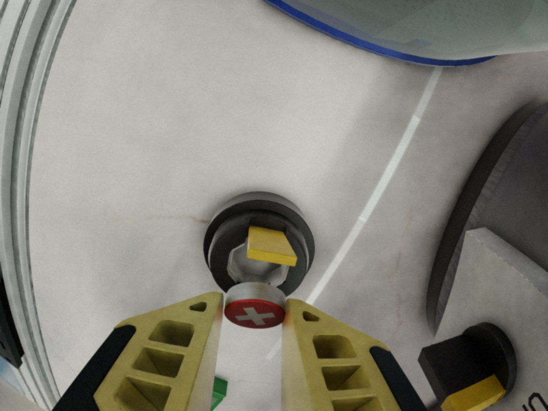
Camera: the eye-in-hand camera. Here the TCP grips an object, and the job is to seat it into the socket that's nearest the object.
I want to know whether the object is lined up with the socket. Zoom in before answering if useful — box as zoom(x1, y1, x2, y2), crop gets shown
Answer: zoom(130, 220, 300, 390)
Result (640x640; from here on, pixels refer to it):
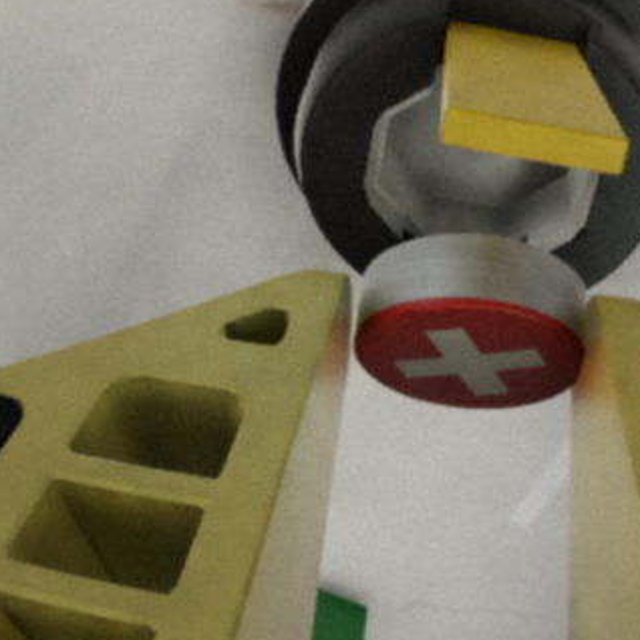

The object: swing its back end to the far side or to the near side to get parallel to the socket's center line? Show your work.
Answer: If it were straight, the object would be seen about 40° from end-on
It's seen about 60° from end-on
Its back end leans 60 - 40 = 20° to the far side, so its leading end points to the near side
Final answer: near side

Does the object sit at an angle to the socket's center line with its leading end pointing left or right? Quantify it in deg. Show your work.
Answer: Leading end at (474,292)
10 mm back along its center line: (468,383)
If it were straight, that would be at (471,361)
The difference has a component of 2.8 px left
At about 10.97 px/mm, that's 2.8 / 10.97 = 0.3 mm
Its back end leans asin(0.3 / 10) = 2° that way, so its leading end points right
Final answer: right, 2 degrees

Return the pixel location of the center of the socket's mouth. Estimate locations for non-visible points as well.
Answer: (479,193)

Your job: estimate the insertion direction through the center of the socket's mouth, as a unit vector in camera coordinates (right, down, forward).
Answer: [-0.03, -0.34, 0.94]

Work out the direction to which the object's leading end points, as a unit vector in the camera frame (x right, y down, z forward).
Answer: [0.02, -0.64, 0.77]

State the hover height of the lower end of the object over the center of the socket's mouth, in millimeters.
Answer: 17.7 mm

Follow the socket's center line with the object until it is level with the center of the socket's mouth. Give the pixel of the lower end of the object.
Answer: (478,193)

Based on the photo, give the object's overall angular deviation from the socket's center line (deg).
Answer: 20 degrees
